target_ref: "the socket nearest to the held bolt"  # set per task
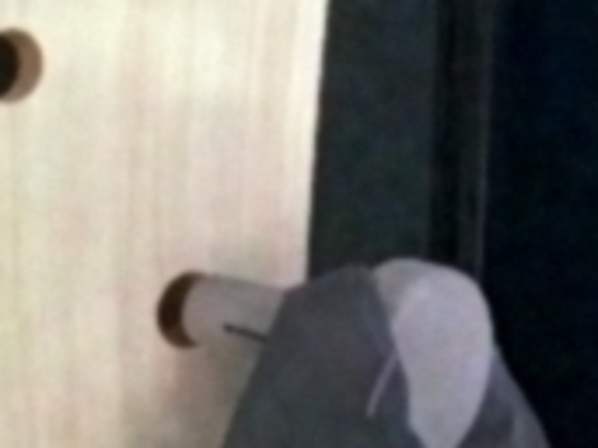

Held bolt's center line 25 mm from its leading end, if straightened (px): (288, 343)

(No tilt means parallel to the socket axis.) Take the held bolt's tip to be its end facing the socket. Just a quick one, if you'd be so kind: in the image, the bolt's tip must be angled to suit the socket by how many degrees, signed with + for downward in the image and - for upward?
-5°
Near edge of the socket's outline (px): (160, 297)
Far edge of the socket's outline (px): (218, 322)
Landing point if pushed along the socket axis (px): (199, 305)
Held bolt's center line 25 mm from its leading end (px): (300, 336)
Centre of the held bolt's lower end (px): (210, 309)
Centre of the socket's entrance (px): (190, 310)

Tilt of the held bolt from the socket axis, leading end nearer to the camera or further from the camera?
Nearer

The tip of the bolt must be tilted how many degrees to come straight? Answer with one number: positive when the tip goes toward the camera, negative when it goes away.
-5°
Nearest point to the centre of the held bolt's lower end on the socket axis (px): (200, 314)
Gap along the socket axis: 4.0 mm
